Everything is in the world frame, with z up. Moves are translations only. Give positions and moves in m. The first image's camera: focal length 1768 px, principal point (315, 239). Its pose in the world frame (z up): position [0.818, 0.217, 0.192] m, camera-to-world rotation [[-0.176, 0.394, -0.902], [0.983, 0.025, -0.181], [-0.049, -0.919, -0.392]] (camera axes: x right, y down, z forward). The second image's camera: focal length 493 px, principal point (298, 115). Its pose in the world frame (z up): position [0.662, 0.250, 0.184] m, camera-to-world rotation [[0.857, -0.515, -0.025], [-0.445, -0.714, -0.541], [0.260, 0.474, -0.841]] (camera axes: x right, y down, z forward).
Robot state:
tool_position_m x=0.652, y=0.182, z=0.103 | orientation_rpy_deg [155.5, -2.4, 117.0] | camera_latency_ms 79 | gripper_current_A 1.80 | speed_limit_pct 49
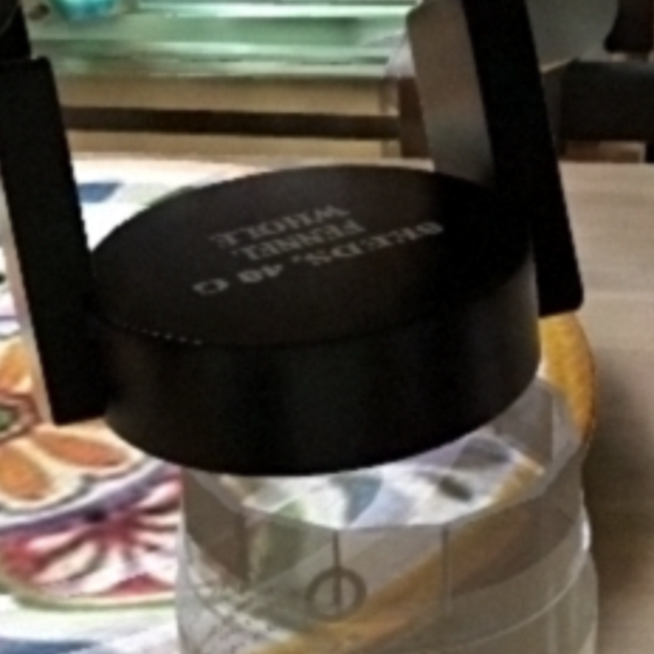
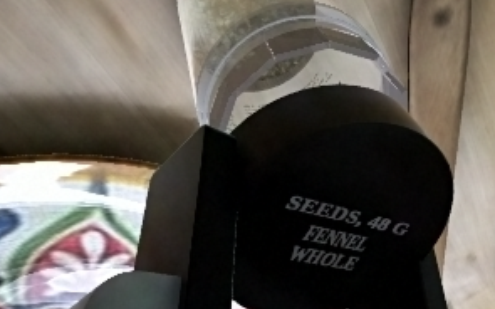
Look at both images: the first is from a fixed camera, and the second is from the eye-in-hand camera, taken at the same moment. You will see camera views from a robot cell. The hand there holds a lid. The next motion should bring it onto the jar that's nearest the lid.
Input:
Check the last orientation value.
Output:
[155.5, -2.4, 117.0]
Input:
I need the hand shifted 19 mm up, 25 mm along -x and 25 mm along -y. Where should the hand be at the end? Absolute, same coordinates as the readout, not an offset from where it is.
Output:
x=0.627, y=0.157, z=0.122
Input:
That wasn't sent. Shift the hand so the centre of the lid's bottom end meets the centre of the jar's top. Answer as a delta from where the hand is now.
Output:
x=0.005, y=0.007, z=-0.005
